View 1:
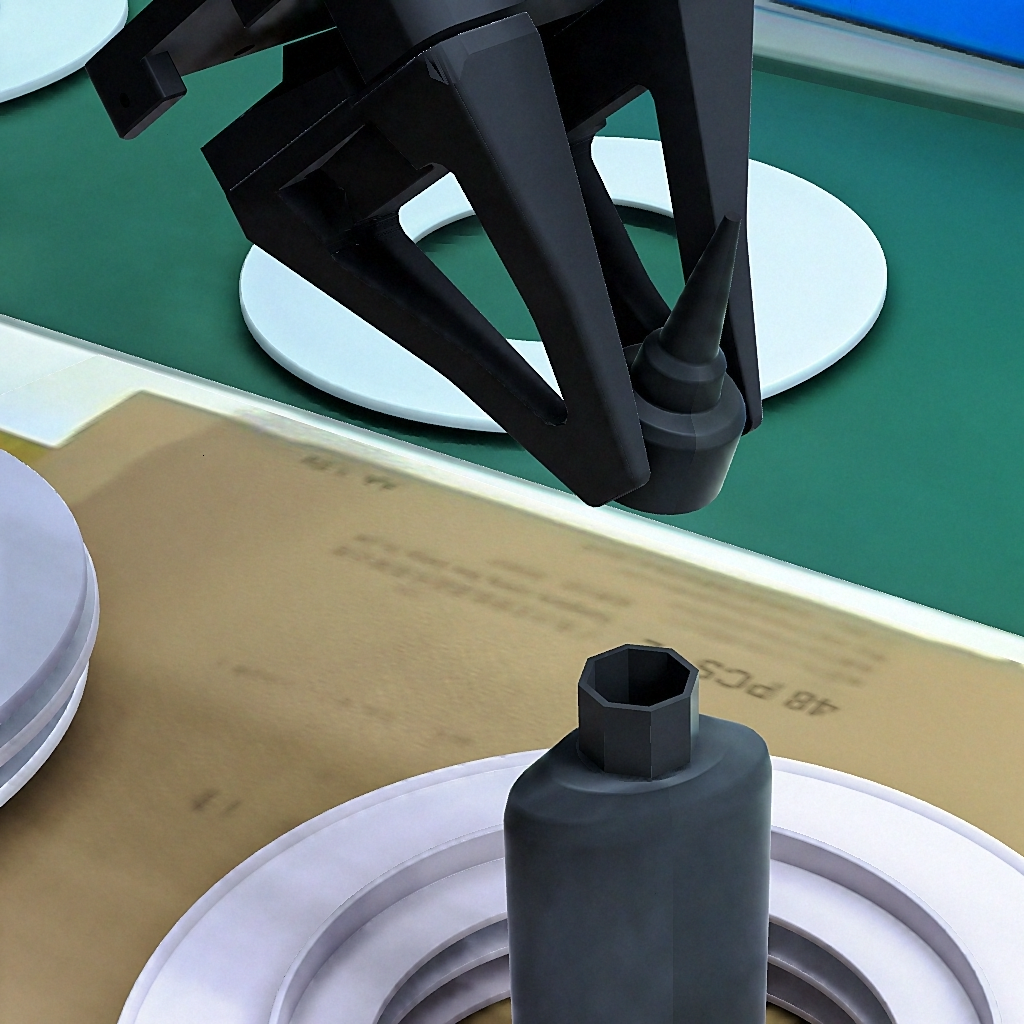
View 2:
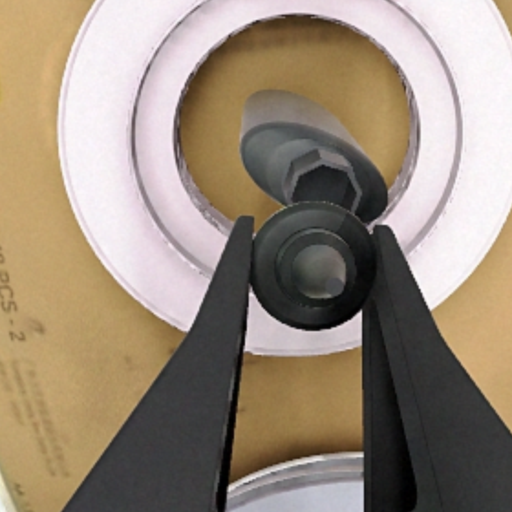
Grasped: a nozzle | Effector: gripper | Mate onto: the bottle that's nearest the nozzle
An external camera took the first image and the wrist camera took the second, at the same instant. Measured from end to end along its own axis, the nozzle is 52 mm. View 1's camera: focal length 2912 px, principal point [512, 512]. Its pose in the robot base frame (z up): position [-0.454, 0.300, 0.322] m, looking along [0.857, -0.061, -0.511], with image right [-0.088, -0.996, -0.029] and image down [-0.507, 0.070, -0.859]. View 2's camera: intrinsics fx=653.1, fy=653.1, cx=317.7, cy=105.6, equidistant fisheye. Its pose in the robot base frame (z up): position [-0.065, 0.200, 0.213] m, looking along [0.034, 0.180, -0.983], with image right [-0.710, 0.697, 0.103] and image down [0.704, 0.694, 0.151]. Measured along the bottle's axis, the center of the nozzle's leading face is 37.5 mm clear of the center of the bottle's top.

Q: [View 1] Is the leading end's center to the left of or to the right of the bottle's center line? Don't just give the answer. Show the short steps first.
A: Leading end at [647, 462], bottle at [638, 677]
Gap along the axis ≈ 37.5 mm
Pushed straight on, it lands at [648, 650]
Its miss has a component of 9.8 px to the right
Scale that way ≈ 5.81 px/mm
Offset = 9.8 / 5.81 = 1.7 mm
Final answer: right
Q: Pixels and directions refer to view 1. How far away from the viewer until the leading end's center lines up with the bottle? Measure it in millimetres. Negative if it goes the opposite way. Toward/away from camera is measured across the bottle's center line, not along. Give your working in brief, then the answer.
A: View 1: leading end at [647, 462], bottle at [638, 677]
View 2: leading end at [308, 261], bottle at [323, 196]
Let g be the gap along the axis, d the offset away from view 1's camera, and s the offset to the right in view 1
s ≈ 1.7 mm
In view 1 it looks 35.7 mm out along the axis: 0.83 g + 0.56 d = 35.7
In view 2 it looks -8.3 mm across the axis (right is positive): -0.96 d - 0.29 s = -8.3
Solving: g = 37.5 mm, d = 8.1 mm
Final answer: -8.1
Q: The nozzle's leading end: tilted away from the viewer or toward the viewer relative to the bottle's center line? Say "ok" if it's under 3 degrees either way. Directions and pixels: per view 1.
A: away
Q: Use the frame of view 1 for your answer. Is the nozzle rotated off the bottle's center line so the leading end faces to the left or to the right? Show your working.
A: Leading end at [647, 462]
50 mm back along its center line: [729, 226]
If it were straight, that would be at [645, 188]
The difference has a component of 82.8 px to the right
At about 6.38 px/mm, that's 82.8 / 6.38 = 13.0 mm
Its tail end leans asin(13.0 / 50) = 15° that way, so its leading end points to the left
Final answer: left
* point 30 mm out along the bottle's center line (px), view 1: [637, 526]
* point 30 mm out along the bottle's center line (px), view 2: [338, 233]
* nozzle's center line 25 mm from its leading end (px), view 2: [318, 271]
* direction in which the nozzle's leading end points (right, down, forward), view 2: [-0.08, 0.17, 0.98]
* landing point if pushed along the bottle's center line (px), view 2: [296, 209]
